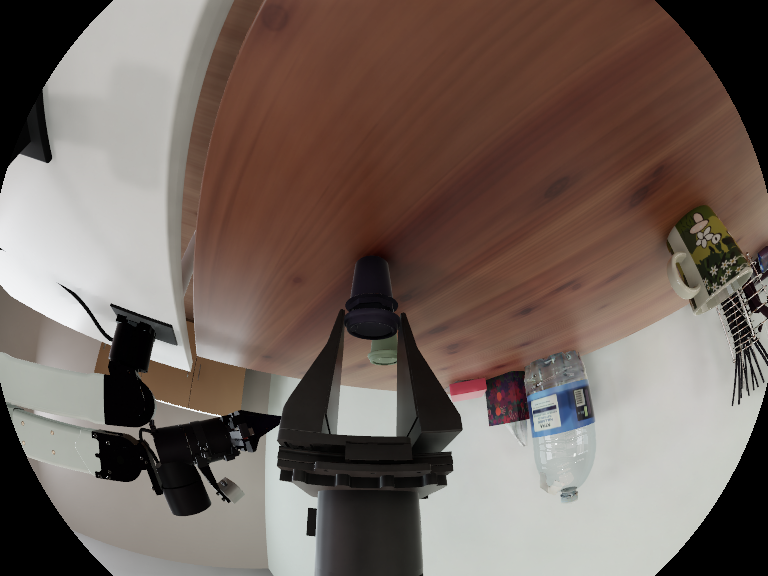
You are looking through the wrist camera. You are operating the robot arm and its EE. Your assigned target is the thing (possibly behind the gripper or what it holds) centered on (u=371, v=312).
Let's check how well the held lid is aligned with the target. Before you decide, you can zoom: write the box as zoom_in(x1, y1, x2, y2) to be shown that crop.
zoom_in(320, 260, 420, 360)
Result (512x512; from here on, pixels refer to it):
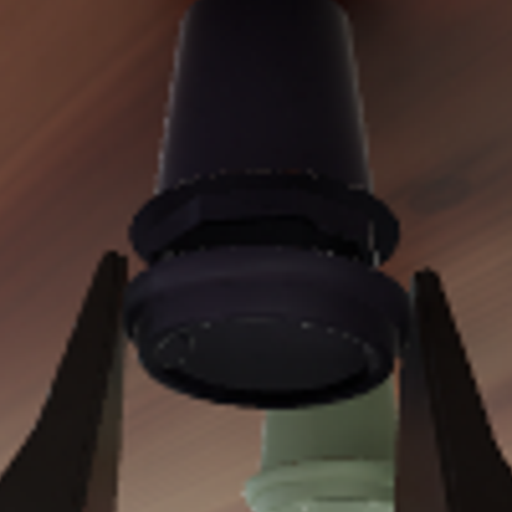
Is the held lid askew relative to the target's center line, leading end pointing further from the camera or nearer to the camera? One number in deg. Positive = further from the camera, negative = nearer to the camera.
0
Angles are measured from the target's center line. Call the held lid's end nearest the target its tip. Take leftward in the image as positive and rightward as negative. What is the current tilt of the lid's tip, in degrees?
-2°
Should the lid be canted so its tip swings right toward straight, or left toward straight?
Left
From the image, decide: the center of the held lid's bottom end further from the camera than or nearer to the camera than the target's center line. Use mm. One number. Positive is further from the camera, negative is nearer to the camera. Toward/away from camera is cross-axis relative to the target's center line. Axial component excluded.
-7.1
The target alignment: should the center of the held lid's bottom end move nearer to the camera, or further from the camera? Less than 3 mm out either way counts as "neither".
further
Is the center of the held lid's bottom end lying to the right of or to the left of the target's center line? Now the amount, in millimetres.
right, 0.5 mm
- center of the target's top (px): [263, 268]
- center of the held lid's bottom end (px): [267, 311]
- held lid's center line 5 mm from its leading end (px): [266, 349]
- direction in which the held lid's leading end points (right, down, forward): [0.01, -0.86, 0.52]
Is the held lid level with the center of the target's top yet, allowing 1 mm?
no
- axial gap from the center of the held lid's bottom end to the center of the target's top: 9.3 mm
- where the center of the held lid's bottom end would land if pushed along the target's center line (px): [267, 243]
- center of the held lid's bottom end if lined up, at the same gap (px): [263, 334]
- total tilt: 2°
